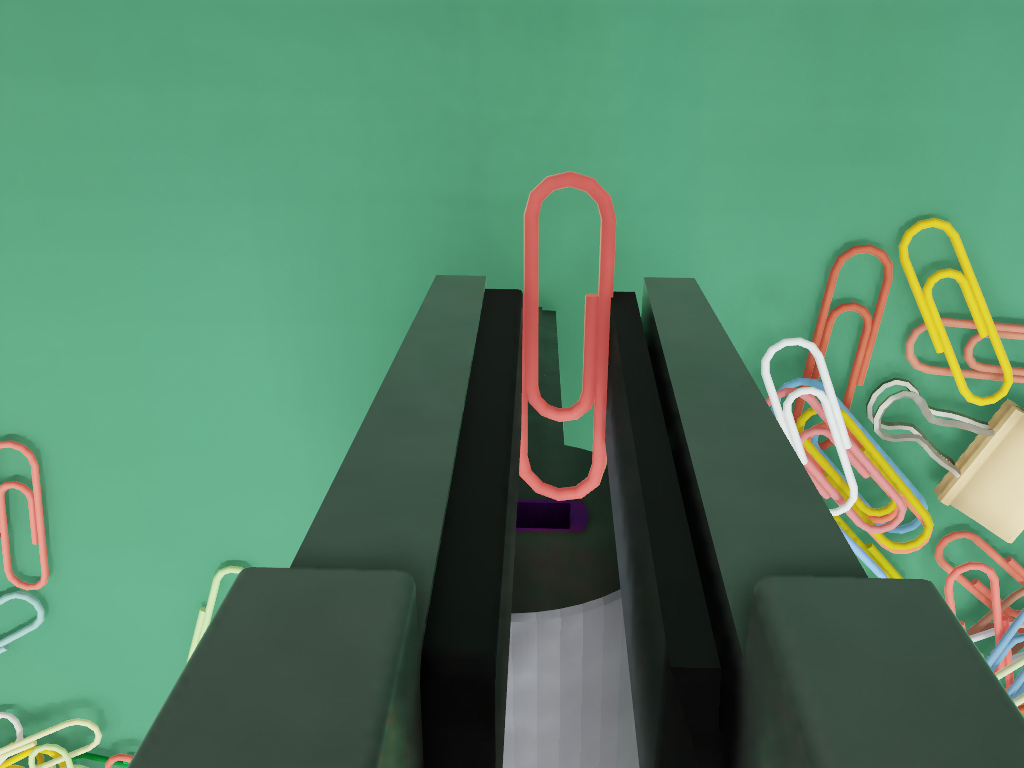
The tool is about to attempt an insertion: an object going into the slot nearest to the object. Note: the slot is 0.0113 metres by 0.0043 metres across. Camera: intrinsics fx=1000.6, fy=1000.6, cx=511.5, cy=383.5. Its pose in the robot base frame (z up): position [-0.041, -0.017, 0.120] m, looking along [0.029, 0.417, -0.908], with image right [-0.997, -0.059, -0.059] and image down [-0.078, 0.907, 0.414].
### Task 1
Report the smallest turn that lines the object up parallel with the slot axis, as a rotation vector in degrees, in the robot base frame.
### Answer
[-6, 0, 0]

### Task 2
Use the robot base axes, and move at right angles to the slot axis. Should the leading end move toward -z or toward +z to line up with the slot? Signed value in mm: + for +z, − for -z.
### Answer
-3.1

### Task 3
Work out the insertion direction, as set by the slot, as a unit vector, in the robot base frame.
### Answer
[-0.07, 1.00, 0.00]

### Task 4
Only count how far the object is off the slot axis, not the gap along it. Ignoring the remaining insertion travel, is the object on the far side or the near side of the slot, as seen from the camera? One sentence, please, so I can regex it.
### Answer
It is on the near side.

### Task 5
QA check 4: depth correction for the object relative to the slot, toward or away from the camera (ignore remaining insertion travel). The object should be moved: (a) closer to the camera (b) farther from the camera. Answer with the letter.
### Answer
b

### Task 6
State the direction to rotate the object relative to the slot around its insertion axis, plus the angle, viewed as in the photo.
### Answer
counterclockwise, 12°

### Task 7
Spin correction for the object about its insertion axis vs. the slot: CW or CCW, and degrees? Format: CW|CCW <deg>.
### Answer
CCW 12

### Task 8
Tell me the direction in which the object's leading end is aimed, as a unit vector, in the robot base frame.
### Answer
[-0.06, 0.99, 0.10]

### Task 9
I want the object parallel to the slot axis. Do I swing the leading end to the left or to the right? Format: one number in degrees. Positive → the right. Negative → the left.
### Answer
1

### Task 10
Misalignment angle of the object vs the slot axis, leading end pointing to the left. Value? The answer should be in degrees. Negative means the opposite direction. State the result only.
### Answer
1

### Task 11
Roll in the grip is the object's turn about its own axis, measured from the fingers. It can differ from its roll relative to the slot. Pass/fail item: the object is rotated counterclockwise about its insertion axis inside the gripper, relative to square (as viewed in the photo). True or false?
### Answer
False

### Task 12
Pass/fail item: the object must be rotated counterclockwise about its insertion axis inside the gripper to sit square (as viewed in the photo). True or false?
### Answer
True

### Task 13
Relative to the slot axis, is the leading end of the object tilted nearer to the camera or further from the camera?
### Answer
Nearer

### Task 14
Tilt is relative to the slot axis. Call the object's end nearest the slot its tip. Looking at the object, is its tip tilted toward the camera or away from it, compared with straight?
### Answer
toward

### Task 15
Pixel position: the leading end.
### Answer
(558, 501)

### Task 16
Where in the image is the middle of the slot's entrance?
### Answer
(511, 514)

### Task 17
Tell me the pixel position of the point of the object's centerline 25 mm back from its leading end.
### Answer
(564, 206)

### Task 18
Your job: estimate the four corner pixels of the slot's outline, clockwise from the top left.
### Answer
(451, 500), (574, 503), (574, 529), (445, 526)

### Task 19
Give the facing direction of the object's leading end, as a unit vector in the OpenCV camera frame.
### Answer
[0.00, 0.95, 0.32]

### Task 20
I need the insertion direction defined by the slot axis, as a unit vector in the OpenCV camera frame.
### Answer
[0.01, 0.91, 0.41]

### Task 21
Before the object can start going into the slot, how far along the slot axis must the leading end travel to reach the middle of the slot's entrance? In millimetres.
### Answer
3.4 mm

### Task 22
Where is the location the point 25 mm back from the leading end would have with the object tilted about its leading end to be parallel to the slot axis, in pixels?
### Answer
(561, 212)

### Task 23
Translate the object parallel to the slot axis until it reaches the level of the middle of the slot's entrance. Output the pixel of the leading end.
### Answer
(558, 534)
